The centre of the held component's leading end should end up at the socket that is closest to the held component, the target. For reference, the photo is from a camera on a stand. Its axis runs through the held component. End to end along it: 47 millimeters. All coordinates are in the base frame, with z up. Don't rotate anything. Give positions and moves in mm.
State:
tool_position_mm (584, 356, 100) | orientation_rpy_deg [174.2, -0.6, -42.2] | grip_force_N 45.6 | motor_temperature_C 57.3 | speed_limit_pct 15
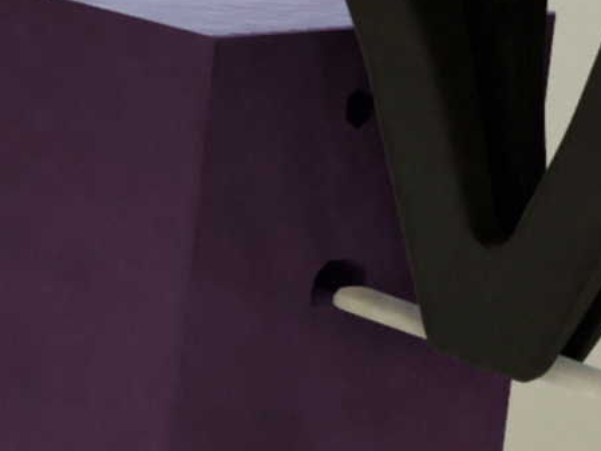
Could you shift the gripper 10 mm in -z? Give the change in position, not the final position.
(0, 0, -10)
